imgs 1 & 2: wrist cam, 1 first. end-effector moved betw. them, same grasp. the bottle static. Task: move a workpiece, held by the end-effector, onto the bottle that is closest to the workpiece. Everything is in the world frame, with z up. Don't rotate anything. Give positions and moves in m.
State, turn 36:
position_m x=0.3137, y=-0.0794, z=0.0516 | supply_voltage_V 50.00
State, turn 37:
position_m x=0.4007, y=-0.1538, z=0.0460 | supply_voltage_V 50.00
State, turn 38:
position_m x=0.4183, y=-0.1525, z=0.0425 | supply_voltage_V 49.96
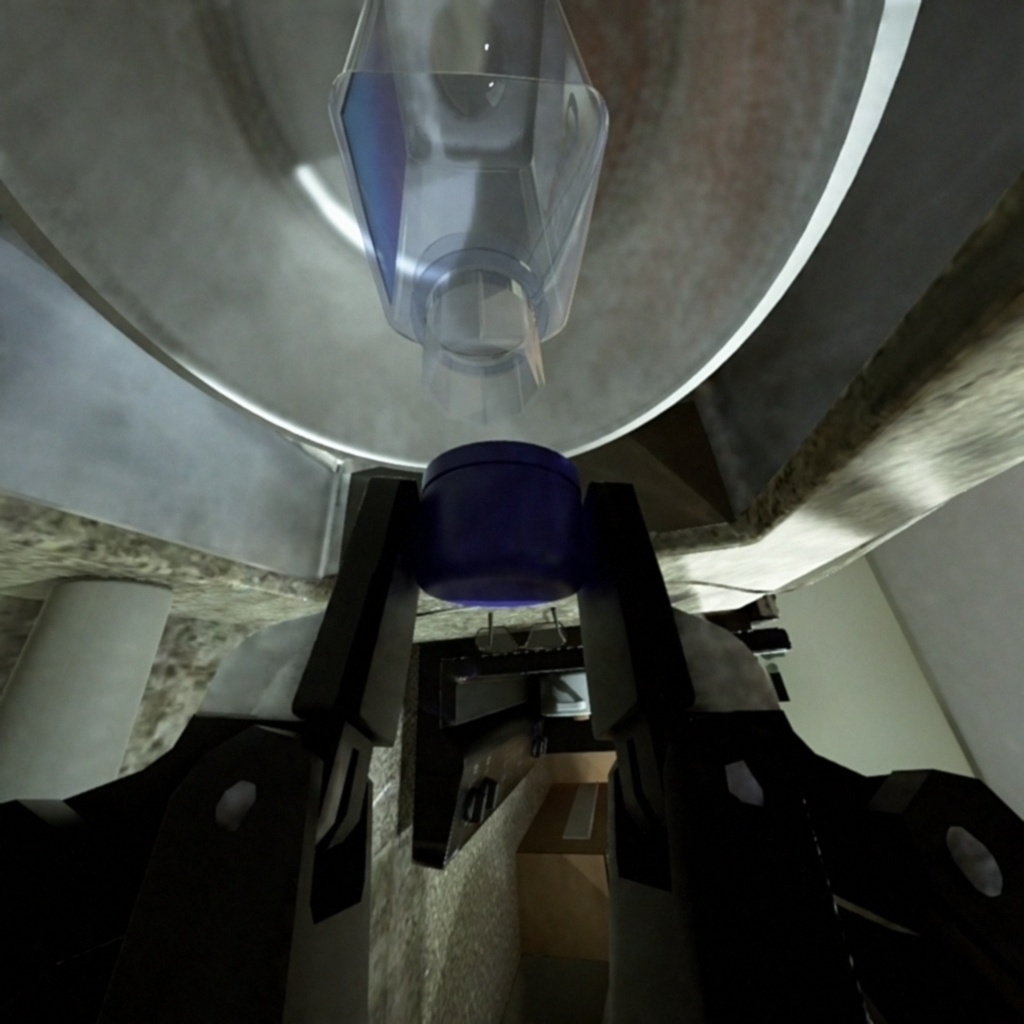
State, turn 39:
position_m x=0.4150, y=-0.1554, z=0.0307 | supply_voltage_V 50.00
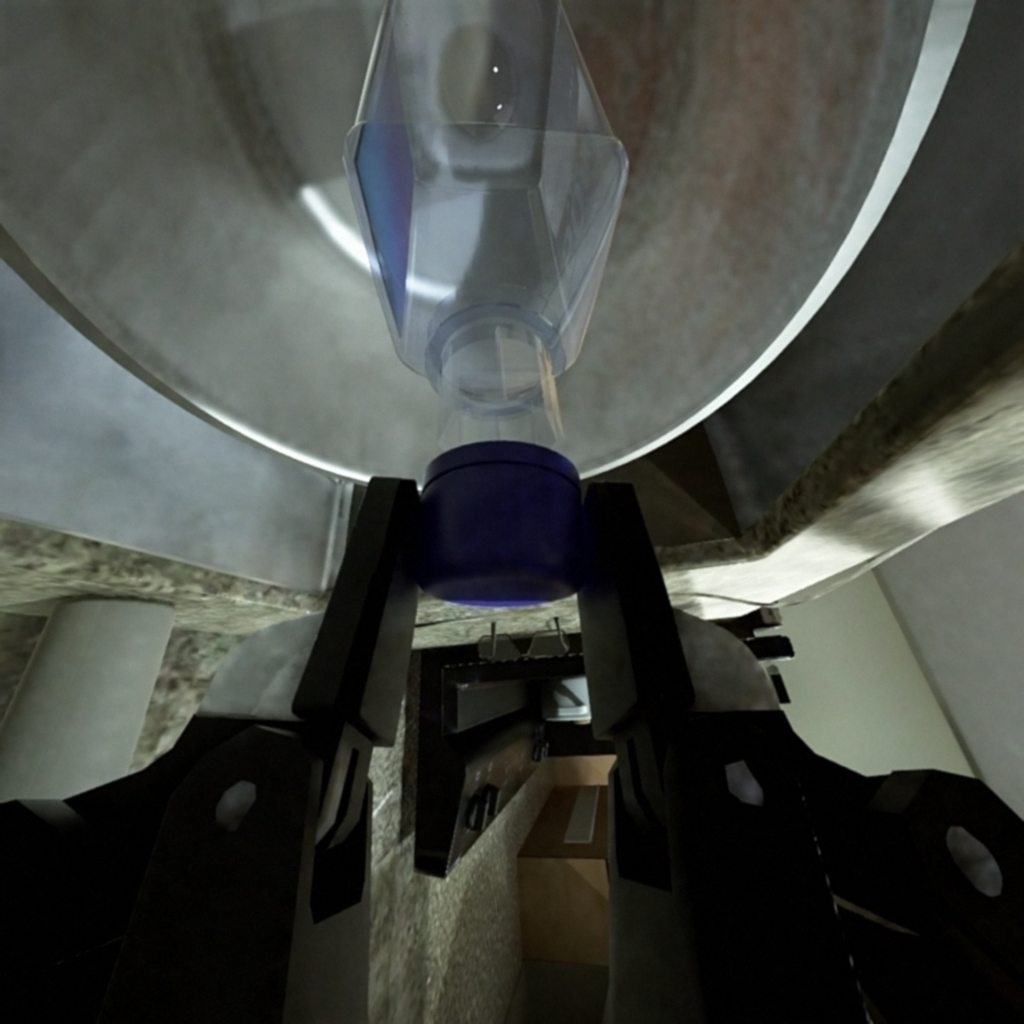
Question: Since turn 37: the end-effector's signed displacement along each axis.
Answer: x=0.0143, y=-0.0016, z=-0.0153
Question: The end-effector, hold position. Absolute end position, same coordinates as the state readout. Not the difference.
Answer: x=0.4150, y=-0.1554, z=0.0307
